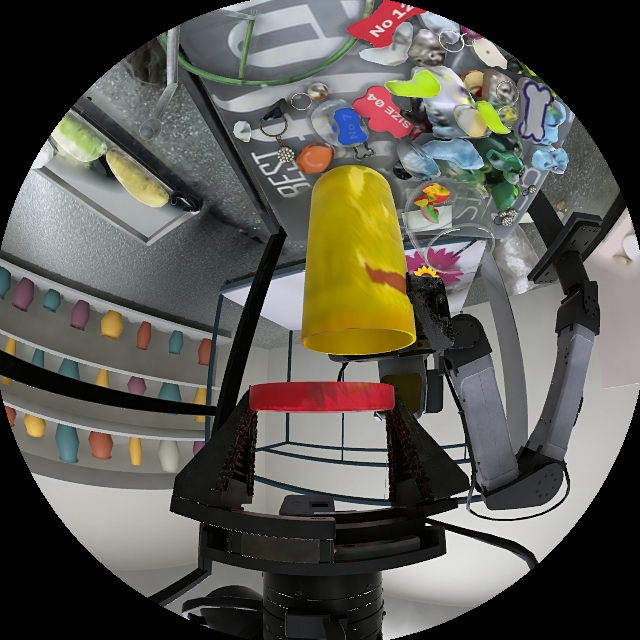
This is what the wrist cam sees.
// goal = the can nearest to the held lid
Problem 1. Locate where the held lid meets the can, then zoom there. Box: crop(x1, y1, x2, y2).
crop(120, 120, 500, 500)
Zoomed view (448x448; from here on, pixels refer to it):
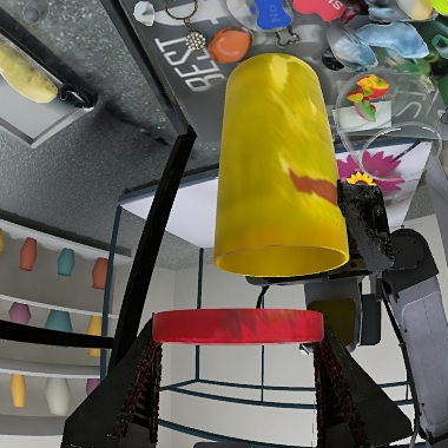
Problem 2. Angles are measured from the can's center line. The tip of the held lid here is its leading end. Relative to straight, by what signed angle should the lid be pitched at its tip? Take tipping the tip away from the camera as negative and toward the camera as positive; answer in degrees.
+5.0°
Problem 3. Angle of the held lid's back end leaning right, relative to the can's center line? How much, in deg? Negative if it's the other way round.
+1.4
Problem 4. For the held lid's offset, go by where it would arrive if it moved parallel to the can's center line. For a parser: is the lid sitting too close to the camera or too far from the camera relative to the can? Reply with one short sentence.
It is too close to the camera.
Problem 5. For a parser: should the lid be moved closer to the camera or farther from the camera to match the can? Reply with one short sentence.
It should be moved farther from the camera.
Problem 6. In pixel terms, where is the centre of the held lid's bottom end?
[238, 320]
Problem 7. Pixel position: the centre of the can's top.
[281, 264]
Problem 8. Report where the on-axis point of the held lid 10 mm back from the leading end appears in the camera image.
[238, 339]
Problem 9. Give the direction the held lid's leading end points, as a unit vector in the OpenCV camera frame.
[0.00, -0.91, 0.41]
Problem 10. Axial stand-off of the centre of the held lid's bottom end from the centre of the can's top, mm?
34.1 mm
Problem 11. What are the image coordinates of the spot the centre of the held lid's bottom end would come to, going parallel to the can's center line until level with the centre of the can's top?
[238, 258]
